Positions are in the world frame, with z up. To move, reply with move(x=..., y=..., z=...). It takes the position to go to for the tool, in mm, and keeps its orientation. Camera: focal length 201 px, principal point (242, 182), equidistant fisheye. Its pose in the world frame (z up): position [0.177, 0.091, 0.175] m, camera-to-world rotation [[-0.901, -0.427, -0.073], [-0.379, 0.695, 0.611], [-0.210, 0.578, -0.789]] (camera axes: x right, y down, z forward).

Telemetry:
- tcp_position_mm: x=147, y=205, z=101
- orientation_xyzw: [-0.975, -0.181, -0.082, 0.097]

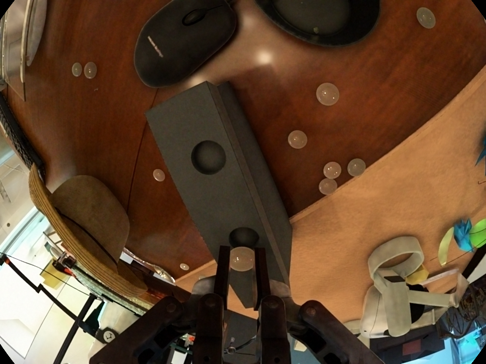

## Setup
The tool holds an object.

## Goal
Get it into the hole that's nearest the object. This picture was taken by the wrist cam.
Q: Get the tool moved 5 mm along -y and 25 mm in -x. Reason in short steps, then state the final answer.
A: Now at x=147, y=205, z=101
Move by x=-25, y=-5, z=0
x: 147 - 25 = 122
y: 205 - 5 = 200
z: 101 + 0 = 101
Answer: move(x=122, y=200, z=101)

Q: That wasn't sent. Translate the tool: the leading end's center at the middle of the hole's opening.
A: move(x=148, y=205, z=88)
